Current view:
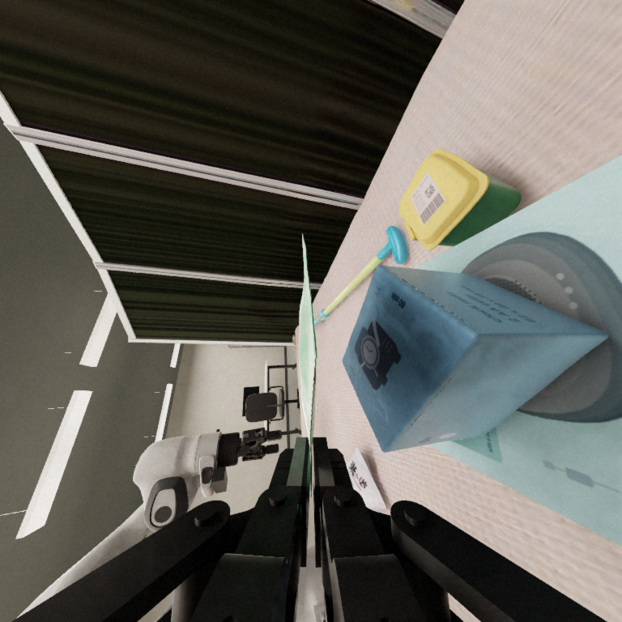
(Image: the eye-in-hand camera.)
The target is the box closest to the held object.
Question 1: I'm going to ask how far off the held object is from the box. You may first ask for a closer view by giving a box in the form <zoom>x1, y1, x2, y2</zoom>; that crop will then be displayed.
<zoom>190, 230, 490, 530</zoom>
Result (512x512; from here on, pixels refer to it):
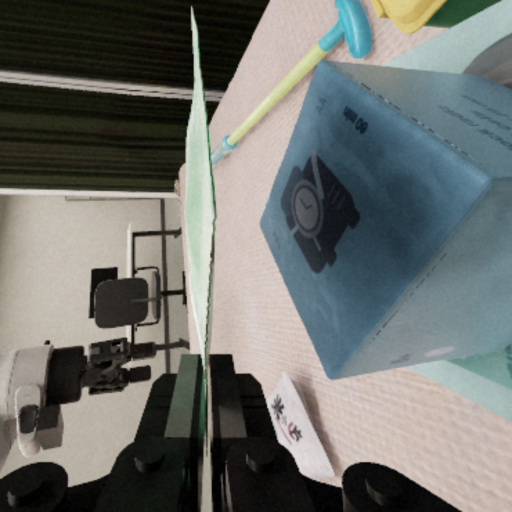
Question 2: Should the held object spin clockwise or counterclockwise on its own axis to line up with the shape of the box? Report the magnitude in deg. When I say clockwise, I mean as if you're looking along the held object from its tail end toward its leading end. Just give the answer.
counterclockwise, 0.8°
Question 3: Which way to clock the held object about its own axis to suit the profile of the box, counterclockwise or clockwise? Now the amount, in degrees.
counterclockwise, 0.8°
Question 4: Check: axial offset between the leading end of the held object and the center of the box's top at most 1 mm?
no
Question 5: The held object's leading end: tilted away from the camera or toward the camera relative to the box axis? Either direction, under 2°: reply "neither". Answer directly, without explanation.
toward
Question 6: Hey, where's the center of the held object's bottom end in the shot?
(209, 215)
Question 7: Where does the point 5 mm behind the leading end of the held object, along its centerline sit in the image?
(193, 216)
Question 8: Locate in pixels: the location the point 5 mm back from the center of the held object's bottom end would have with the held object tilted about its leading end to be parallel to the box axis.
(193, 216)
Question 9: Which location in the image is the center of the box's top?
(321, 212)
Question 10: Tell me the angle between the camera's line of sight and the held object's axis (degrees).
87.6°
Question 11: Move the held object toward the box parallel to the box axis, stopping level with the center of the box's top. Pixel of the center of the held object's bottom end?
(319, 211)
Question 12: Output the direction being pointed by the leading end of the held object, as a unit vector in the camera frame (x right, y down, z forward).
[1.00, -0.02, 0.04]
